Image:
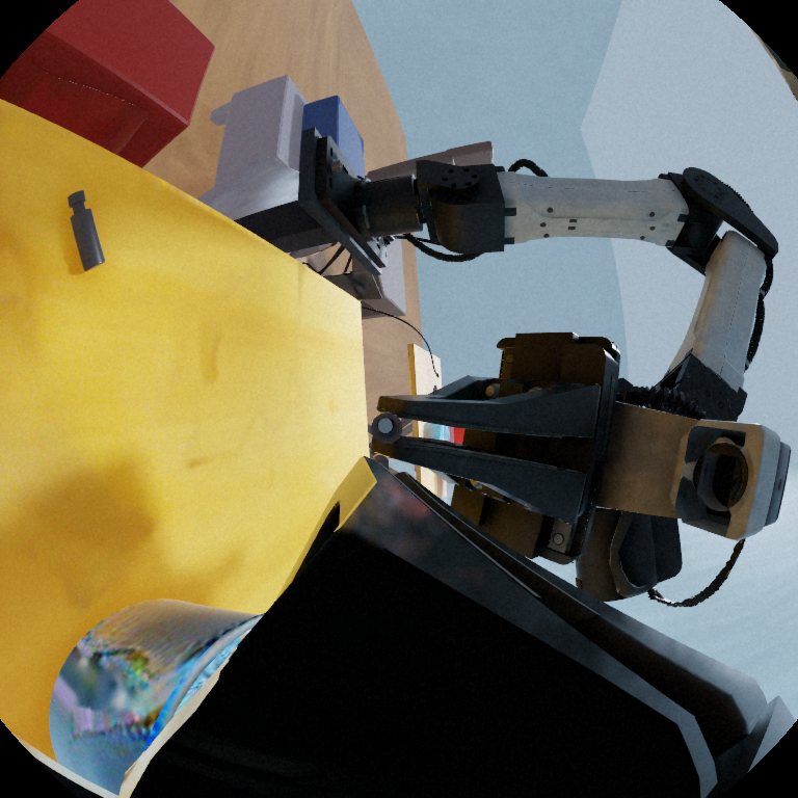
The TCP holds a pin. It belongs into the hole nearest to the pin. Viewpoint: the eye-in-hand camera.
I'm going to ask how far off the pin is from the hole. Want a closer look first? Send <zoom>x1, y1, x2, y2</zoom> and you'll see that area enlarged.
<zoom>320, 410, 470, 560</zoom>
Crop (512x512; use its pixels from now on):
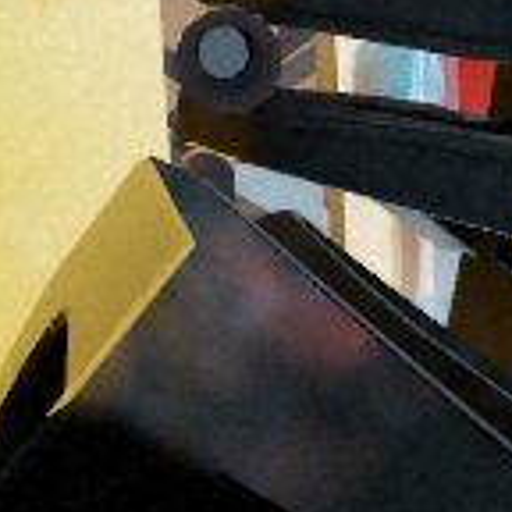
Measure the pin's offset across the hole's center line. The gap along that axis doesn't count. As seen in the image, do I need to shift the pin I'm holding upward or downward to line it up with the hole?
upward
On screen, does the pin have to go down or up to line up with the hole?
Up
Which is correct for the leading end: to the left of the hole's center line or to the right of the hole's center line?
Left
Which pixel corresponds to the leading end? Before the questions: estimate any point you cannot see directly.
(205, 178)
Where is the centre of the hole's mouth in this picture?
(228, 61)
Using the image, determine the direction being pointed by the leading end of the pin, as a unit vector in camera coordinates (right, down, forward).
[0.01, -0.31, 0.95]
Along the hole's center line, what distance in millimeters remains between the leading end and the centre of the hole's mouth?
Hard to tell from nearly end-on: probably 0 to 10 mm. A side view would help.
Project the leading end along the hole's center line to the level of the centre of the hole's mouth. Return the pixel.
(205, 174)
